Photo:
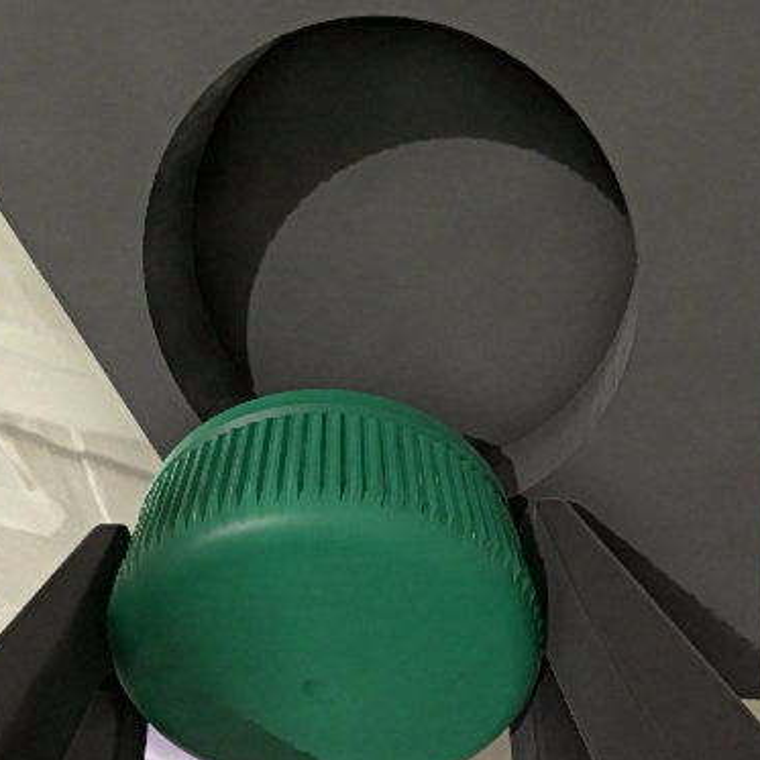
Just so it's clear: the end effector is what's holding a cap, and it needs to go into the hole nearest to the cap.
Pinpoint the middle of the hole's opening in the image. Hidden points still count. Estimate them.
[363, 338]

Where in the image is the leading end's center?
[323, 562]

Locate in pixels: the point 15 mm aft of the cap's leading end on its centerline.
[317, 658]

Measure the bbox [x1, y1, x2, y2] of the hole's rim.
[144, 18, 638, 521]

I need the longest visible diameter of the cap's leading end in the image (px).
372 px

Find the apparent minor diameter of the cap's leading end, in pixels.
290 px

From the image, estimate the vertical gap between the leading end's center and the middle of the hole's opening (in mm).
8 mm

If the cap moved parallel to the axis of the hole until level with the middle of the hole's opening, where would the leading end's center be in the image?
[342, 521]

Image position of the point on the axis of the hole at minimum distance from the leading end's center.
[341, 378]

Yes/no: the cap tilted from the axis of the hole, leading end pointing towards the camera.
no

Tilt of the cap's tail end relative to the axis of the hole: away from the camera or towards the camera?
towards

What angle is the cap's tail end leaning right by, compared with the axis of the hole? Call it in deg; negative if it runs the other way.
12

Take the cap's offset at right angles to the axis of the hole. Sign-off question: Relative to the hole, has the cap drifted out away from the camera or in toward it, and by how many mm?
Out away from the camera, 23 mm

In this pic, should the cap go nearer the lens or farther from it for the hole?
Nearer
